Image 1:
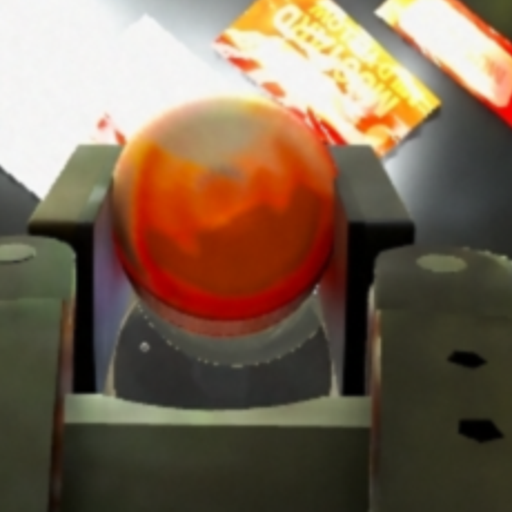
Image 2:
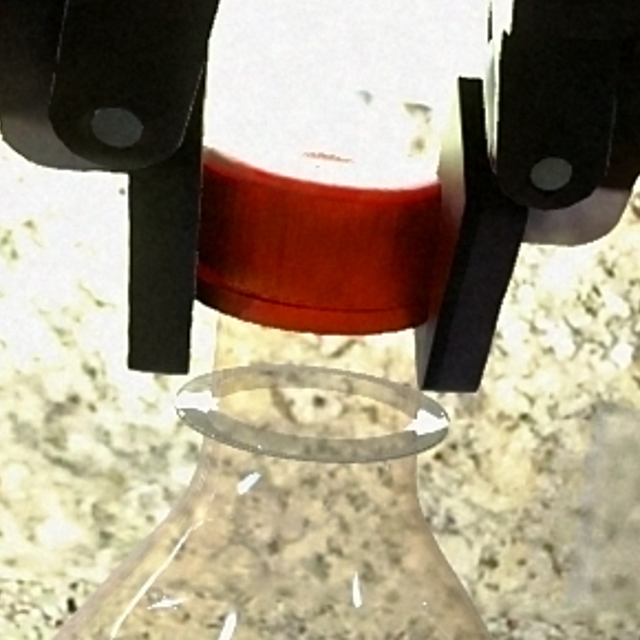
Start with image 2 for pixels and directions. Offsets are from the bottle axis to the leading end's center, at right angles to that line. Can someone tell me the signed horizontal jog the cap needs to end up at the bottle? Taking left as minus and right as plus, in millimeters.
+2.0 mm
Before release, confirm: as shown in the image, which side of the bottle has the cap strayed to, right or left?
Left
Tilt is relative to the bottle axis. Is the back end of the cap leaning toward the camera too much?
Yes
